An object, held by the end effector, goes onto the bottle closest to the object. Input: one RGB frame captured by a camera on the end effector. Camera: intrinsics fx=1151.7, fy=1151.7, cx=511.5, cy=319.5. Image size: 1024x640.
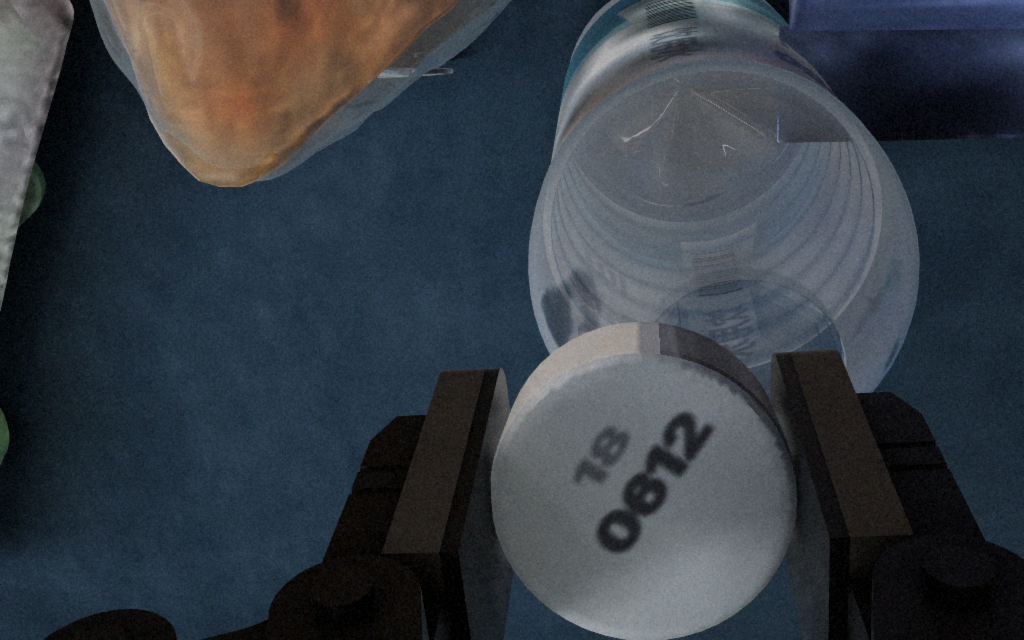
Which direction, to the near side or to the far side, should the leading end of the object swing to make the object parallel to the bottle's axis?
near side
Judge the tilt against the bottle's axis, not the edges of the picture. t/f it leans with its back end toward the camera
true
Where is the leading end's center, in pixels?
(641,452)
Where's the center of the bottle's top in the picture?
(750,426)
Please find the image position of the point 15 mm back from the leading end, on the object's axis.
(641,500)
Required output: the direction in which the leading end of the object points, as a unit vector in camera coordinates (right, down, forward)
[0.11, -0.21, 0.97]
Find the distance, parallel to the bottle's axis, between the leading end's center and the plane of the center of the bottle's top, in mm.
6 mm
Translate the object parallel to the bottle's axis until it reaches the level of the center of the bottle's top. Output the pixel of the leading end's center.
(640,425)
